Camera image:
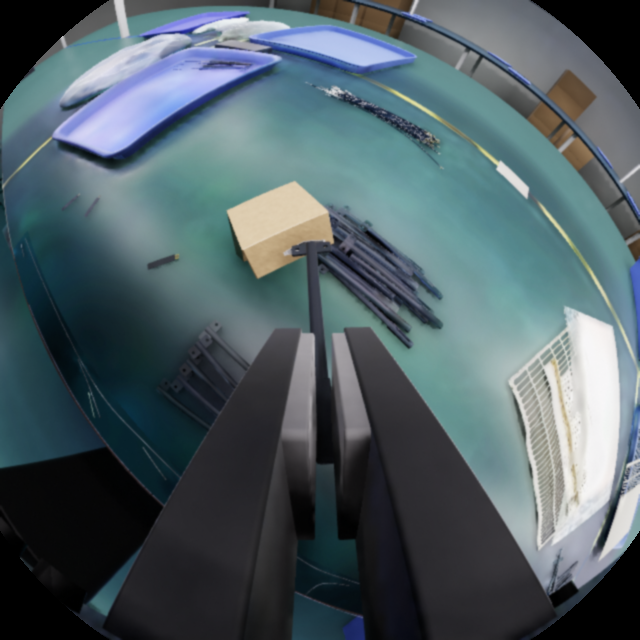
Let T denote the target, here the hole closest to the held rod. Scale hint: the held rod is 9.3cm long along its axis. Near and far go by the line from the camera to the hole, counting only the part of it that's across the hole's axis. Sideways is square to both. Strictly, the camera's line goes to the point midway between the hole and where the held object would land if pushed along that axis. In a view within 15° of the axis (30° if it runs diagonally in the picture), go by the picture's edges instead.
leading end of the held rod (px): x=310, y=243
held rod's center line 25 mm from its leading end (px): x=313, y=279
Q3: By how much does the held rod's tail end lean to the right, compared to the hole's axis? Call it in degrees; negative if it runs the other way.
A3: -19
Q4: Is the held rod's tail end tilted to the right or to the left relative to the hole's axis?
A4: left
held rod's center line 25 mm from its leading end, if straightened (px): x=335, y=275
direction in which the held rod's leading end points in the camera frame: [-0.07, -0.78, 0.62]
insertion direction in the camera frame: [-0.42, -0.71, 0.56]
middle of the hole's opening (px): x=304, y=246
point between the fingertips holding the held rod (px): x=323, y=381
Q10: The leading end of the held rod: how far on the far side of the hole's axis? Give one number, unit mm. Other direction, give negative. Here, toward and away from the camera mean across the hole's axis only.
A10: -7.1
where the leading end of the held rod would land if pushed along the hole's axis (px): x=303, y=234
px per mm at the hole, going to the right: 2.0
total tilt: 21°
